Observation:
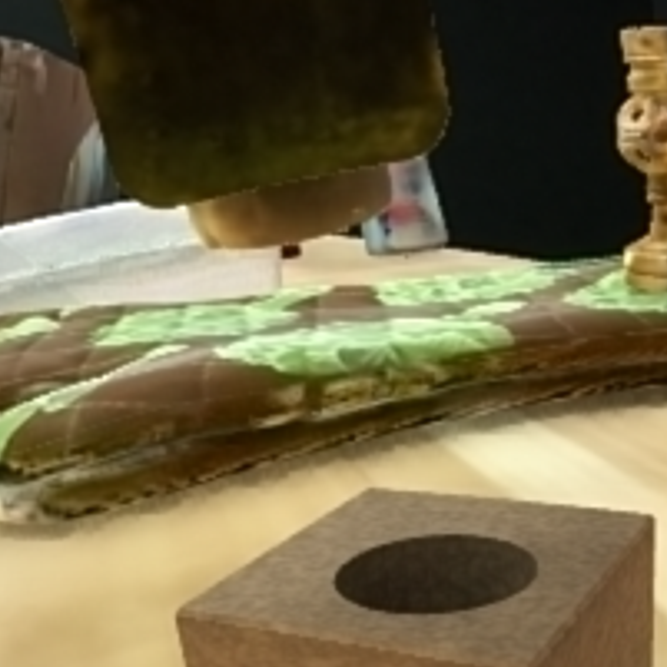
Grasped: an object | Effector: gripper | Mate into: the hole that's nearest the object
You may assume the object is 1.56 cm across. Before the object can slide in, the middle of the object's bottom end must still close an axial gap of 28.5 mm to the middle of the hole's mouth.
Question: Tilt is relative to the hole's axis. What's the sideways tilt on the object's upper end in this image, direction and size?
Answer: Left, 4.2°
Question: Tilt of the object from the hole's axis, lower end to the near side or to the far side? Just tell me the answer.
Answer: Far side
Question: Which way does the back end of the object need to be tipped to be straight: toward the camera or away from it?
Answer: The back end needs to be tipped away from the camera.
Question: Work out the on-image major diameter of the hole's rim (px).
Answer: 205
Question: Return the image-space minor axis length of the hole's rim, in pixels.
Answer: 78
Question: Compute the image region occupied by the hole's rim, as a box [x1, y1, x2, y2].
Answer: [334, 534, 538, 614]
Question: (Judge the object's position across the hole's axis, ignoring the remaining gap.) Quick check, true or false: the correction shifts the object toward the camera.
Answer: True
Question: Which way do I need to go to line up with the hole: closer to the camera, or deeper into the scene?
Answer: Closer to the camera.
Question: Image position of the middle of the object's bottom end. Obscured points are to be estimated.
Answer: [296, 227]
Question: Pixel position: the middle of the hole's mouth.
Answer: [435, 570]
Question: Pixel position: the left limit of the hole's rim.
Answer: [333, 581]
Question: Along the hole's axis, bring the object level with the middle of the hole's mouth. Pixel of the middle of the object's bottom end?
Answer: [341, 566]
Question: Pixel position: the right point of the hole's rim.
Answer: [537, 561]
